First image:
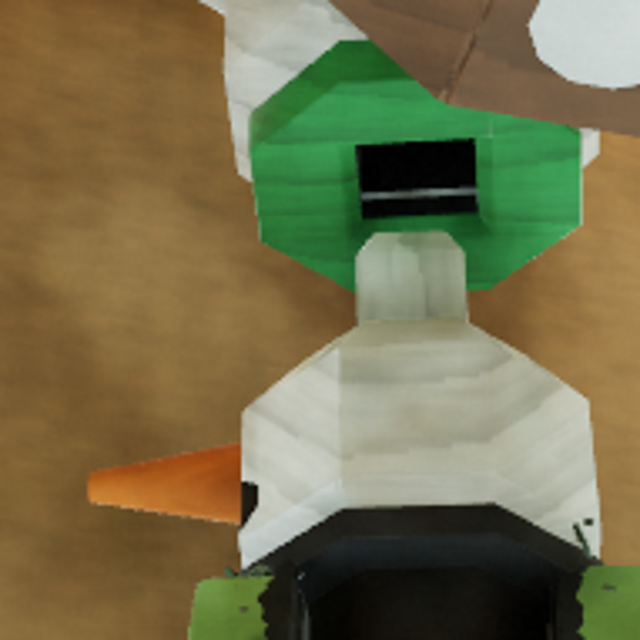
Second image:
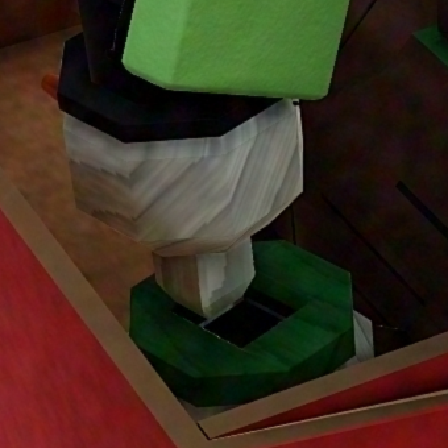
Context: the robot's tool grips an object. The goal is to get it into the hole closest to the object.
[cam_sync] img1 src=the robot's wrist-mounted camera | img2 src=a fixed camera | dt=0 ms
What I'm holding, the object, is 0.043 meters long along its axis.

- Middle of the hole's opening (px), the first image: (417, 191)
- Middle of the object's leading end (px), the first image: (410, 252)
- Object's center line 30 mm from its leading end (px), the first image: (422, 616)
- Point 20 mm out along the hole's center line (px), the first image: (428, 414)
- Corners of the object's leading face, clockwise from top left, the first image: (364, 225), (453, 222), (454, 278), (367, 280)
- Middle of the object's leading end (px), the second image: (208, 299)
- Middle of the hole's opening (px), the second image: (240, 305)
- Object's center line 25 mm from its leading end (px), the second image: (182, 110)
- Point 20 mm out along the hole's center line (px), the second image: (224, 156)
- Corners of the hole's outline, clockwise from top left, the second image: (175, 310), (240, 267), (305, 301), (240, 344)
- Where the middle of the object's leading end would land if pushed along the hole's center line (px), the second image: (210, 318)
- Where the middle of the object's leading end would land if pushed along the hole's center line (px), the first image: (409, 224)
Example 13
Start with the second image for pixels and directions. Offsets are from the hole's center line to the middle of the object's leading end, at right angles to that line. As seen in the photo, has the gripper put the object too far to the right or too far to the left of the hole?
It has put it too far to the left.
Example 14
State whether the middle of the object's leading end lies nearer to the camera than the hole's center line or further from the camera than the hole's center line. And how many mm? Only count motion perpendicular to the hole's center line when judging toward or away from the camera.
Nearer, 1.9 mm
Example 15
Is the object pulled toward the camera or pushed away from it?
pulled
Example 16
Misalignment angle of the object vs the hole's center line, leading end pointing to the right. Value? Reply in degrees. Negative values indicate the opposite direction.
1
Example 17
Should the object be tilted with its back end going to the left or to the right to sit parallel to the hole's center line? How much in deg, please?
Right, 1°
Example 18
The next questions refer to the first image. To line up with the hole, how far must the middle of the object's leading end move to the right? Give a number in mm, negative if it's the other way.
0.8
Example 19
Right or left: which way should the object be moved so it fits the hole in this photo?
right
